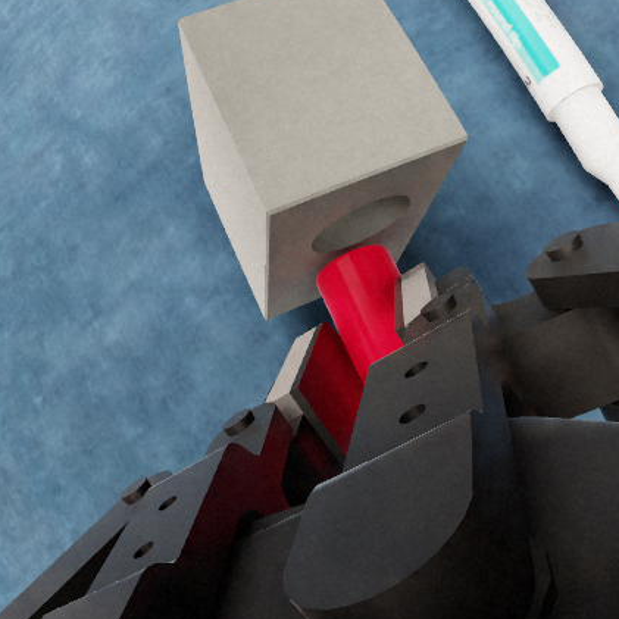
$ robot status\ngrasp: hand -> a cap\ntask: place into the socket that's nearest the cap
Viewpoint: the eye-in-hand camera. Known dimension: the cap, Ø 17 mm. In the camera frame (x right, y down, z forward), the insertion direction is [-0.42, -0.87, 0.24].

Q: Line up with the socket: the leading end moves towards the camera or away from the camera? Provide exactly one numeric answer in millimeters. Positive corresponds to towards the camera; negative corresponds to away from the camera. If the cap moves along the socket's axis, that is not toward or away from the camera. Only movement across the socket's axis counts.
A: 14
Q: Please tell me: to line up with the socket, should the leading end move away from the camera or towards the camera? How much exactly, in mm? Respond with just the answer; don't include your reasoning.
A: 14 mm towards
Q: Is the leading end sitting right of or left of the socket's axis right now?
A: Left
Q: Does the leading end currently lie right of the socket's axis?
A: No
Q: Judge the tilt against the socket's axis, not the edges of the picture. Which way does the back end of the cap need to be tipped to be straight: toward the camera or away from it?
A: The back end needs to be tipped away from the camera.
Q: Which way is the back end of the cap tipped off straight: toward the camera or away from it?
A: The back end is tipped toward the camera.
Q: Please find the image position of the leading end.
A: (351,266)
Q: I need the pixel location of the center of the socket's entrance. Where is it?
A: (361,224)
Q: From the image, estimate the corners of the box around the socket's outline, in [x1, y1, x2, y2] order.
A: [311, 195, 410, 252]
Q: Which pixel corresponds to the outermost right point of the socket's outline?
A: (410,200)
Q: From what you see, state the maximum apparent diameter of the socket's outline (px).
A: 110
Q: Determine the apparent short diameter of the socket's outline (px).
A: 31
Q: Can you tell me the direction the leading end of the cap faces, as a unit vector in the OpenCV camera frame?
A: [-0.40, -0.84, 0.36]
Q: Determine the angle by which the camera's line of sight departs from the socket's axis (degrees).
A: 74
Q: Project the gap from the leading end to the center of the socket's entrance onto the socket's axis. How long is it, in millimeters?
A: 3 mm
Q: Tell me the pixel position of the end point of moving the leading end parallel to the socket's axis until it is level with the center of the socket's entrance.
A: (345,253)
